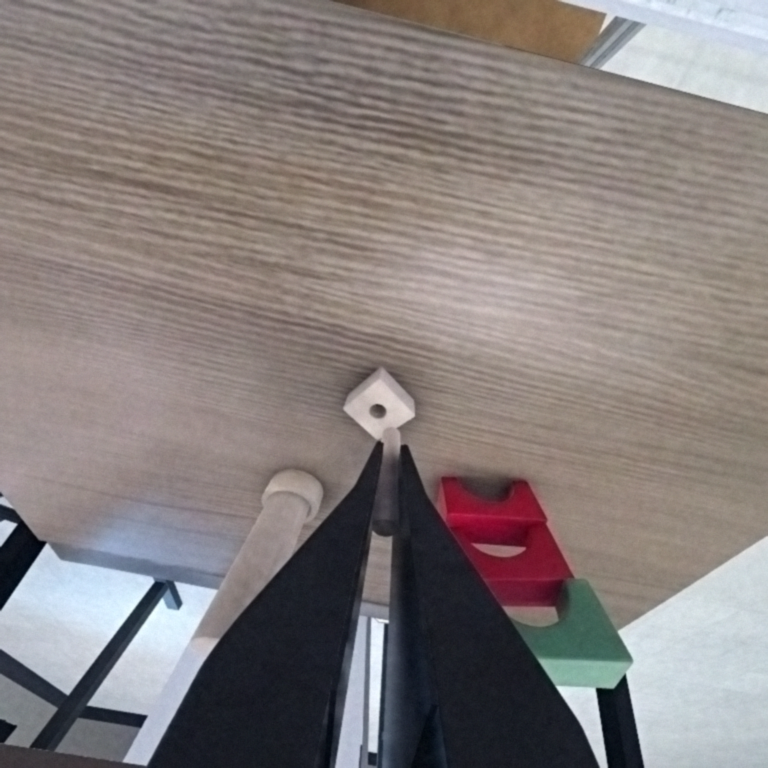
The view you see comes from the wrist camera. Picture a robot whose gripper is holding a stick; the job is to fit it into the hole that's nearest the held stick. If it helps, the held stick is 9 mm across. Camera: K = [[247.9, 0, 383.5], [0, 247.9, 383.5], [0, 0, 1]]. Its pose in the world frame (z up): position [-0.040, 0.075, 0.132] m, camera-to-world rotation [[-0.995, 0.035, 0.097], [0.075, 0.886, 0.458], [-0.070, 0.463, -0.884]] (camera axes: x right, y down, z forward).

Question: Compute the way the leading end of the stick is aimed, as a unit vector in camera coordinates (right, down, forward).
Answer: [0.07, -0.45, 0.89]
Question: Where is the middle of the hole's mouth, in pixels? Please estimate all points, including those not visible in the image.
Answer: (377, 411)
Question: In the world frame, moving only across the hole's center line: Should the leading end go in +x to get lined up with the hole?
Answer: Yes
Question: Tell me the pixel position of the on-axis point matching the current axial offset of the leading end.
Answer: (374, 430)
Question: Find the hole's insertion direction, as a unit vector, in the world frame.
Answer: [0.00, 0.00, -1.00]
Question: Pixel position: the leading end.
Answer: (391, 434)
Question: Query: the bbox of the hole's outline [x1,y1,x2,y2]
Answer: [369, 404, 386, 419]
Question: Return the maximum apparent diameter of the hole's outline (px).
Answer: 17
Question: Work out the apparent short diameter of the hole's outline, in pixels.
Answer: 14
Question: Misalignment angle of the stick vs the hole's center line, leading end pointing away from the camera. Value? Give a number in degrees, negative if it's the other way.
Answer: 1
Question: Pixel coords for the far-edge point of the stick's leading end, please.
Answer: (390, 441)
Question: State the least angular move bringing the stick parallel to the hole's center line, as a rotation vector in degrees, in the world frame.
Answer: [-1, 0, 0]
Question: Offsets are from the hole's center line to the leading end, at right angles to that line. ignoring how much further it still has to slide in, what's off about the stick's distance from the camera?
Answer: it's too far
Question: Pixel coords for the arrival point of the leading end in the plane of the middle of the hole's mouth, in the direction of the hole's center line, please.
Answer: (392, 415)
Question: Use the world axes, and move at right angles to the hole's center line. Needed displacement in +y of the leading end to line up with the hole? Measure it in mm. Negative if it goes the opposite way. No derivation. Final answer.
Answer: -2.6
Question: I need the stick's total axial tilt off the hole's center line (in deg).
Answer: 1
